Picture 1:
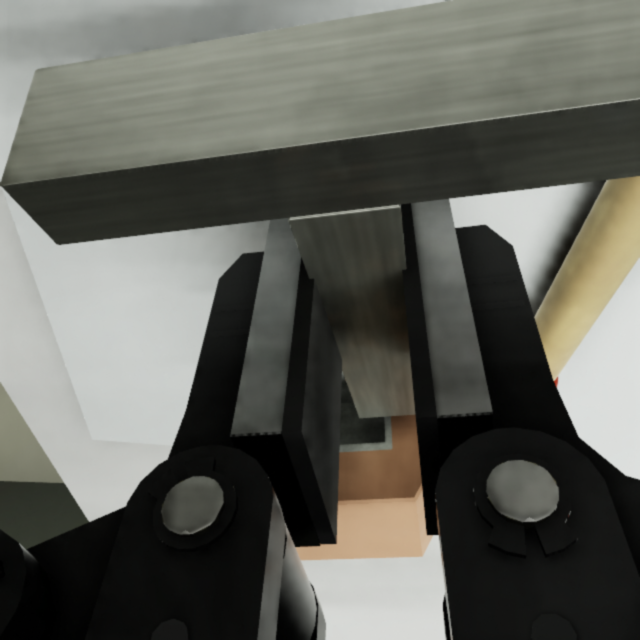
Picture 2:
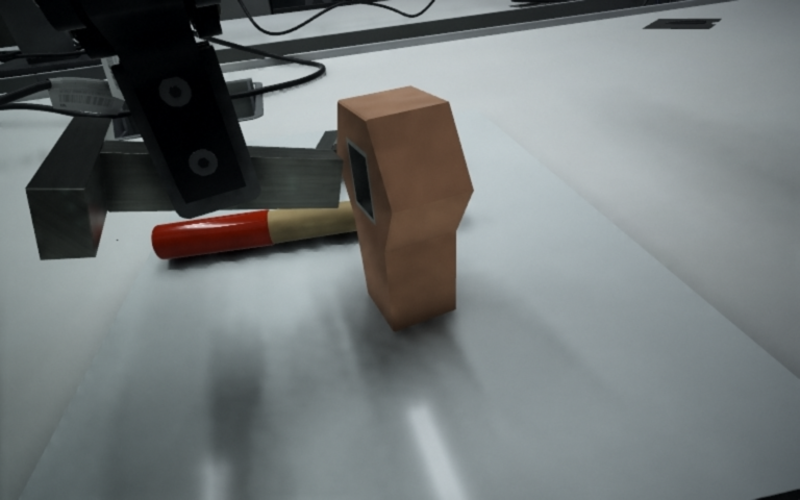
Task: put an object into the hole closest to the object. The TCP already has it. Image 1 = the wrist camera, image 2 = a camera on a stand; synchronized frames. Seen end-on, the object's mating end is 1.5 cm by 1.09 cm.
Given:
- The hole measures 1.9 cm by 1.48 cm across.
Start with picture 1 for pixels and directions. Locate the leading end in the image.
(386, 378)
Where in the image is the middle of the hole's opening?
(345, 401)
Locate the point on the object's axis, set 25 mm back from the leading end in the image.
(374, 314)
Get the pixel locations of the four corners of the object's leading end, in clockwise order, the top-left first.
(356, 344), (413, 339), (420, 415), (359, 419)
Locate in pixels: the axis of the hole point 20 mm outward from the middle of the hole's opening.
(328, 332)
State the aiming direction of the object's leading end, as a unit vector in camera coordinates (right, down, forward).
[0.17, 0.46, 0.87]
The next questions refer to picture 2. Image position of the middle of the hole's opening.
(360, 181)
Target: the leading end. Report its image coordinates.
(336, 178)
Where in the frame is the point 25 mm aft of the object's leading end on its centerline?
(250, 177)
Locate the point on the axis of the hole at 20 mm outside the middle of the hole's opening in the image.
(293, 198)
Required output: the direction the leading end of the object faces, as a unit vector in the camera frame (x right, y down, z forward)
[0.90, -0.06, 0.43]
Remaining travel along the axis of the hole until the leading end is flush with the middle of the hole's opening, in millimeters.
5.1 mm
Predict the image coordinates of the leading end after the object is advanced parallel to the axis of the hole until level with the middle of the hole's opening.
(351, 174)
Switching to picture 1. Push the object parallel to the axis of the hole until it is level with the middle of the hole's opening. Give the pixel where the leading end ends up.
(389, 394)
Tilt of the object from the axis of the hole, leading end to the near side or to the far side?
Far side
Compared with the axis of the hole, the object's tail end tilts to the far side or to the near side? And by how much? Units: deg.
15 degrees to the near side
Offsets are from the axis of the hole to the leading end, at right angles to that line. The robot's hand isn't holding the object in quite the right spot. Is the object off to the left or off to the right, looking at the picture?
It's off to the right.
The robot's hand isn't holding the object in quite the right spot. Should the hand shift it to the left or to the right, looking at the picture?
It should shift it to the left.
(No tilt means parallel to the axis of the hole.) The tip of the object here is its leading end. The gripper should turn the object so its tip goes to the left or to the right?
So the tip goes to the left.
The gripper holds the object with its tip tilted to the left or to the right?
The tip is tilted to the right.
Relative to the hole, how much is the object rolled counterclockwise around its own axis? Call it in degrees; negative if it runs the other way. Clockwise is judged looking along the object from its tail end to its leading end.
0
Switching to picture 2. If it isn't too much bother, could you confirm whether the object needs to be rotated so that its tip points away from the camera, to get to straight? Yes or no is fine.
No
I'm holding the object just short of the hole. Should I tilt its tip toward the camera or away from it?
Toward the camera.
